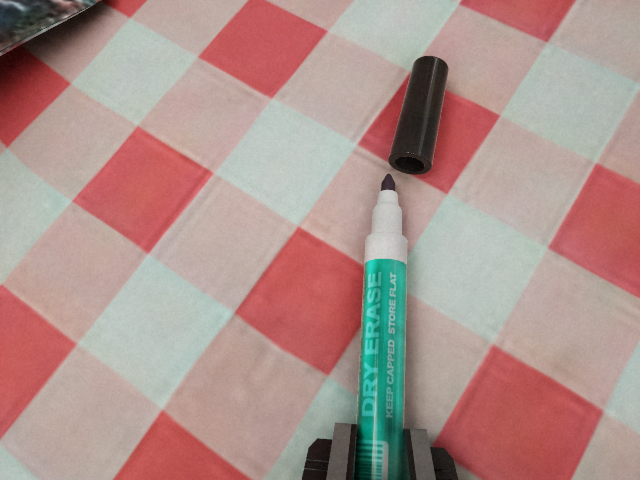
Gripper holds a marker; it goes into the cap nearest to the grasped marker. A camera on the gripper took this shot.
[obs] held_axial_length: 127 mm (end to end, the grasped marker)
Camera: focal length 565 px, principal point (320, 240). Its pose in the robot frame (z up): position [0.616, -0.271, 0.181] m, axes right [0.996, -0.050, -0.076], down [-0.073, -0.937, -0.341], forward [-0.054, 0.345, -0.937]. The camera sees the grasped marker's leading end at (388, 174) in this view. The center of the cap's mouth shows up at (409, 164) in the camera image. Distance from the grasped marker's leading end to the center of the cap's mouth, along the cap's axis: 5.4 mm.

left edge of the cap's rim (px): (394, 161)
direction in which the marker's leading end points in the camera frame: [0.08, -0.92, 0.38]
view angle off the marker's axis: 61 degrees
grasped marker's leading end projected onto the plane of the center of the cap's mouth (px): (391, 161)
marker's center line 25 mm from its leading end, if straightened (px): (374, 235)

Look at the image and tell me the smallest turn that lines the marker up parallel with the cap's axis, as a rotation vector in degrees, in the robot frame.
[3, -1, -10]

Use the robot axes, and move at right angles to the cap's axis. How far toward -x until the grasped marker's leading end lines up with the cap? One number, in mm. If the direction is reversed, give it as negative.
-6

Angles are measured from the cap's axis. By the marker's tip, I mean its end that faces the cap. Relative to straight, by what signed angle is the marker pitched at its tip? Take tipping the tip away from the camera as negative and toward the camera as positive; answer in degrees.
-3°

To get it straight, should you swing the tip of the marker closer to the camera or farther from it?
closer

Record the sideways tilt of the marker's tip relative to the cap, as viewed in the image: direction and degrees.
Left, 10°

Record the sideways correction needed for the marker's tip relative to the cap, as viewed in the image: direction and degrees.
Right, 10°

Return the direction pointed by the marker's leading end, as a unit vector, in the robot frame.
[0.12, 0.99, -0.05]
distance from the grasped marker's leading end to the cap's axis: 7 mm
